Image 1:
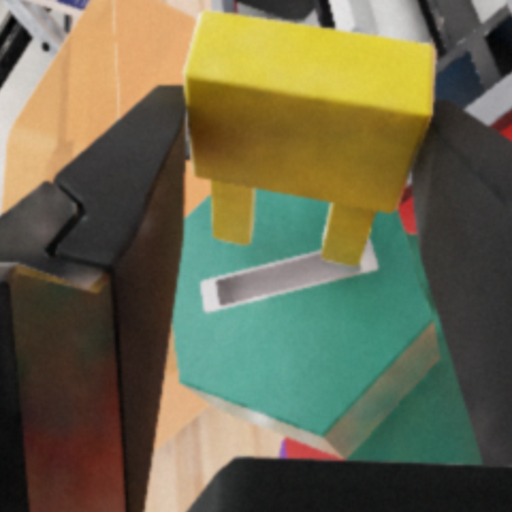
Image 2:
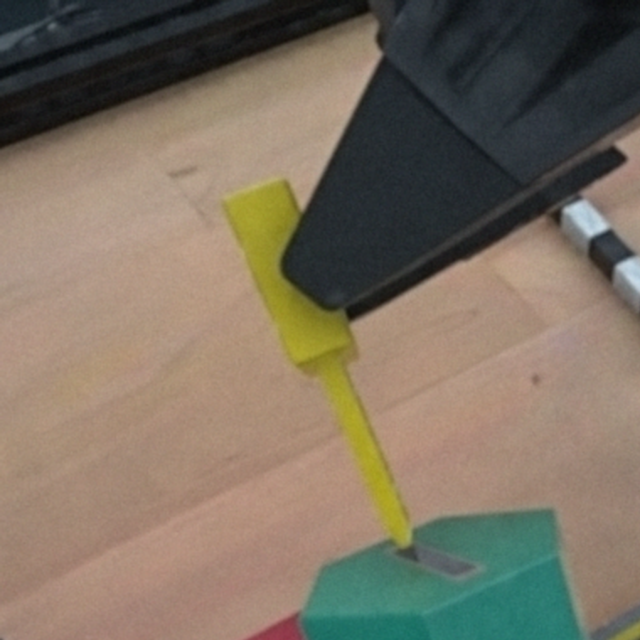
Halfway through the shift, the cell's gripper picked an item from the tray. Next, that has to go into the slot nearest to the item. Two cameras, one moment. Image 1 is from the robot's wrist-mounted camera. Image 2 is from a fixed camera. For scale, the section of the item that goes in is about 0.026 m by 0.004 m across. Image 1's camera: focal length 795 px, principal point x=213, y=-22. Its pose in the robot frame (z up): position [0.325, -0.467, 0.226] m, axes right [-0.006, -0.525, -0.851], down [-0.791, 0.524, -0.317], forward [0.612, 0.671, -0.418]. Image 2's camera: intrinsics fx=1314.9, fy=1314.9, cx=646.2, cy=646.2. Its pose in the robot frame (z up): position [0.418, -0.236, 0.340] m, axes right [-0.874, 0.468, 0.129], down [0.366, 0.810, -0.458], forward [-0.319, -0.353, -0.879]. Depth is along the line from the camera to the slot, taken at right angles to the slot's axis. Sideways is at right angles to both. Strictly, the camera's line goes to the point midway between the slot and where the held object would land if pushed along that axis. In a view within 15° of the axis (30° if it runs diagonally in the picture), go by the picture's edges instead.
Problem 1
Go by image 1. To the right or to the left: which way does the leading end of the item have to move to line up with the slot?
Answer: Left
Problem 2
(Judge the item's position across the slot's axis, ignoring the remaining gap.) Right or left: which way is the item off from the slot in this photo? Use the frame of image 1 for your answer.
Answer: It's off to the right.
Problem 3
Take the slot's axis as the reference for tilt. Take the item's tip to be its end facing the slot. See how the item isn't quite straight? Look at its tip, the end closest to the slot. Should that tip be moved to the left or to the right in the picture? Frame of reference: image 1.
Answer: Right
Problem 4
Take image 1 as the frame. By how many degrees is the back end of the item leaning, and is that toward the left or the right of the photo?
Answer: 13°, toward the right.
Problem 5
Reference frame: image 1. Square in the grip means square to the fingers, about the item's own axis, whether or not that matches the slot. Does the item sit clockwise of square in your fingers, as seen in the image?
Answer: Yes
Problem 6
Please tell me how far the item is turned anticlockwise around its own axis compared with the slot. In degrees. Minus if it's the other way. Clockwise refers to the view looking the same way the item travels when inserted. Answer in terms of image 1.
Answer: -21
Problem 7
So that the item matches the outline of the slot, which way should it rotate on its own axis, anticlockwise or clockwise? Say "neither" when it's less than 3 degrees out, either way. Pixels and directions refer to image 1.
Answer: Anticlockwise
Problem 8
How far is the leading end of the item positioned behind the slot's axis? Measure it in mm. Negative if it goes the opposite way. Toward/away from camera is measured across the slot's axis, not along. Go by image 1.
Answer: 2.6
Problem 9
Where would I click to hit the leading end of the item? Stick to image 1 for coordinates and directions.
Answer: x=285, y=249
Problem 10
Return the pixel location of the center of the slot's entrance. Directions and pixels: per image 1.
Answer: x=287, y=275
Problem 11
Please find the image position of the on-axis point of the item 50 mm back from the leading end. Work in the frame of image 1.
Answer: x=304, y=104
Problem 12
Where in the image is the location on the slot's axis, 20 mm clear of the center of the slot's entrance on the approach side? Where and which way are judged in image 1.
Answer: x=264, y=238
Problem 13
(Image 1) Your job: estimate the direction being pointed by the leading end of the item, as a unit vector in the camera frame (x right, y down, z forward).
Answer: [0.02, 0.65, 0.76]
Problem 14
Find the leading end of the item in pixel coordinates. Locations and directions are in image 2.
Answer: x=406, y=542
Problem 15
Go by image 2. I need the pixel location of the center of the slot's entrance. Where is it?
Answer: x=432, y=559
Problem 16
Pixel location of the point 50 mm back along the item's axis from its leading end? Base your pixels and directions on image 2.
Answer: x=289, y=267
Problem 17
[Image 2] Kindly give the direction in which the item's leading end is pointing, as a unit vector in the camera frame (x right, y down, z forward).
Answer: [0.36, 0.91, 0.19]
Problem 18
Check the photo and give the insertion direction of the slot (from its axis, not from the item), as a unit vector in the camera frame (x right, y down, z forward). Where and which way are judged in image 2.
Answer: [0.23, 0.89, 0.40]
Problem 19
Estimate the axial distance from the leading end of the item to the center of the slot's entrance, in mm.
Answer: 4.3 mm
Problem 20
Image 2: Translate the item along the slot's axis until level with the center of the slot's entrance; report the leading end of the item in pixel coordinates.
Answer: x=414, y=564
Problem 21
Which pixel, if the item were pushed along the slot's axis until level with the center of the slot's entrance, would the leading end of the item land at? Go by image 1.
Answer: x=290, y=257
